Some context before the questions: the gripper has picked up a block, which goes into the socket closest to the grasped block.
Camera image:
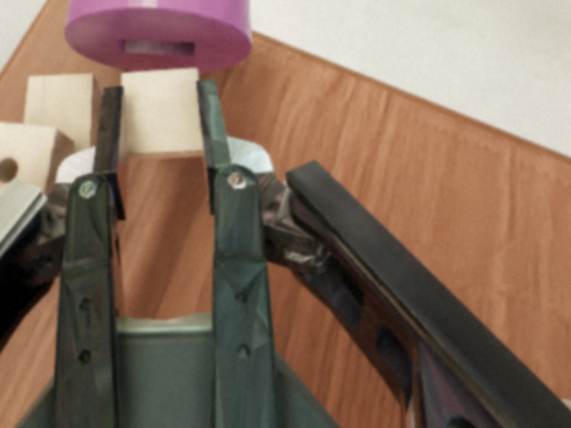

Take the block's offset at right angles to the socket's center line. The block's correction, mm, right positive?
-2.3 mm

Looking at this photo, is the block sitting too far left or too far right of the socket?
It's sitting too far right.

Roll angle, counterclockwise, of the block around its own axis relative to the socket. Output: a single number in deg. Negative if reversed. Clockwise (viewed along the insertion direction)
+1

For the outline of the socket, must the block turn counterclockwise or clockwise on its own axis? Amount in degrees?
1° clockwise

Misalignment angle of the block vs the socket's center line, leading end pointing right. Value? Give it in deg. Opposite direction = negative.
-7

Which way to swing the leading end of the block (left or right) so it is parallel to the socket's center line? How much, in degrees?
7° right

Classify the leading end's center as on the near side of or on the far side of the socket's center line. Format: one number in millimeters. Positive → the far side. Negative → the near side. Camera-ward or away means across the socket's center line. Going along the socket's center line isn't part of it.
-2.2

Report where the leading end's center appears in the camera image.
[160, 75]

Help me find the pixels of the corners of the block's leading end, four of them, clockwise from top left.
[120, 72], [197, 66], [197, 78], [125, 83]

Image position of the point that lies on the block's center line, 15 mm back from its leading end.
[162, 114]

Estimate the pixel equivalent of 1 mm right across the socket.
2.4

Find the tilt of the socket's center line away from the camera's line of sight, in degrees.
71

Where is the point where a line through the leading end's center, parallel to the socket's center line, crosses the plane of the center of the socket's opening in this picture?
[162, 46]

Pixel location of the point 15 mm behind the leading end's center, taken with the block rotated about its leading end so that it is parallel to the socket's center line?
[158, 114]

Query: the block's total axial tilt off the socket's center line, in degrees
7
